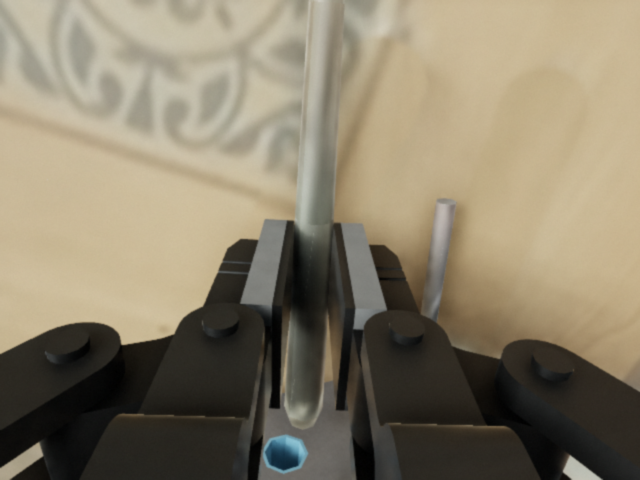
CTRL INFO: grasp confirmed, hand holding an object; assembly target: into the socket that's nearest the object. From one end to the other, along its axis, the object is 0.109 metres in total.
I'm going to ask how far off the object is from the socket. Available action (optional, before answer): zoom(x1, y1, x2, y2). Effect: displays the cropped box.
zoom(220, 270, 430, 480)
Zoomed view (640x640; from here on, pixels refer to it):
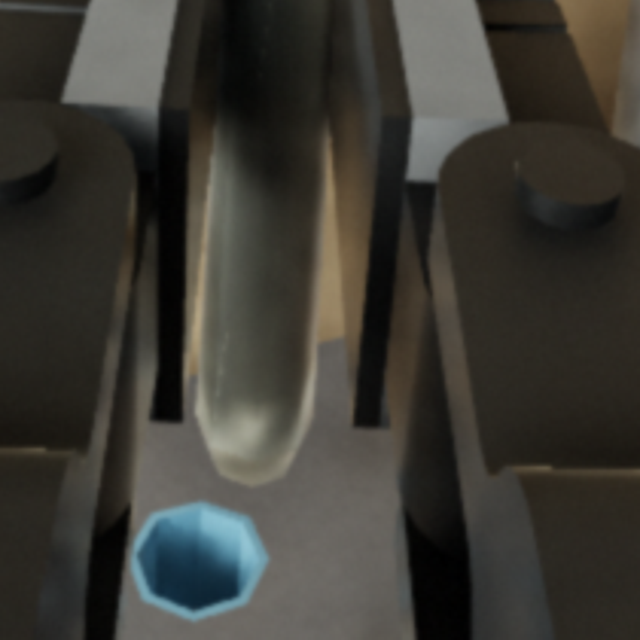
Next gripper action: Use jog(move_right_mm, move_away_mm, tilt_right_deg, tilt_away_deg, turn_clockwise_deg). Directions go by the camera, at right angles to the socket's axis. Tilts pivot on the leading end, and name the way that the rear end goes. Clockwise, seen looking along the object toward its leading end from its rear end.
jog(-4.4, -4.4, 0, 0, 0)
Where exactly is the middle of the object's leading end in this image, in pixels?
(252, 451)
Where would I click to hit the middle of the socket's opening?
(197, 556)
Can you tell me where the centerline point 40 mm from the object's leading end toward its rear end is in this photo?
(274, 77)
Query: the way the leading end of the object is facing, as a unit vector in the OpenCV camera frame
[-0.06, 0.91, 0.41]
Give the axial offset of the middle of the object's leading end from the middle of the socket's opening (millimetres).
9 mm
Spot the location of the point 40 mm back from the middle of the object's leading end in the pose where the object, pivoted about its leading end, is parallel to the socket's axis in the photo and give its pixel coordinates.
(278, 78)
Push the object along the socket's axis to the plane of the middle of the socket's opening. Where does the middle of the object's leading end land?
(247, 519)
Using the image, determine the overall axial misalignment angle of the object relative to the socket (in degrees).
1 degree
